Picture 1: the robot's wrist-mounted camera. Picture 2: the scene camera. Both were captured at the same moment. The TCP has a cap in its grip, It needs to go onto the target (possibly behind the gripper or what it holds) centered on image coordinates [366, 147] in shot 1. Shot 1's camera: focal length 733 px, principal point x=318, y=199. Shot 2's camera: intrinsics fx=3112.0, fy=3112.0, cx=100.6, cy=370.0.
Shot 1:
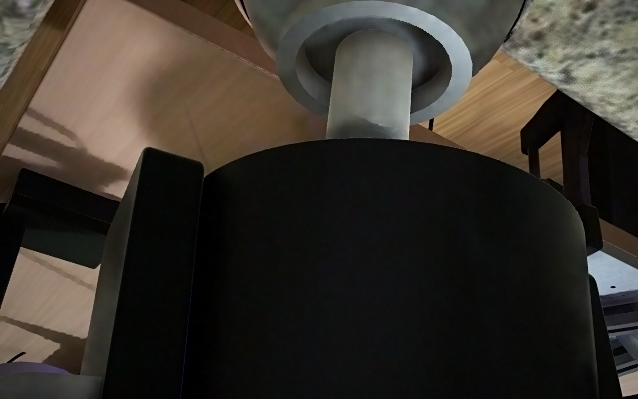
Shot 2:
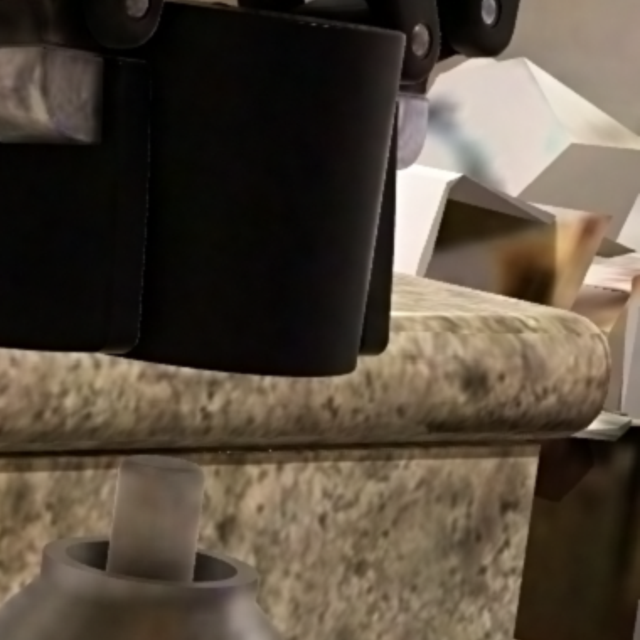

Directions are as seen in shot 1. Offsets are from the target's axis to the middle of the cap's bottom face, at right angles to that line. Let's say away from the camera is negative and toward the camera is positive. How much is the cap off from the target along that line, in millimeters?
+1.6 mm

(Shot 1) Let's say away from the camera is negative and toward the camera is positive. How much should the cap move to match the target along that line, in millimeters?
-1.6 mm

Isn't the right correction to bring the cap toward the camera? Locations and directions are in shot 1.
No

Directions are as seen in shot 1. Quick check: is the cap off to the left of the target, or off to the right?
It's off to the right.

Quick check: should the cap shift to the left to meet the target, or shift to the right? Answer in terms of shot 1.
It should shift to the left.

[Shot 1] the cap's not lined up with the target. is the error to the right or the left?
to the right
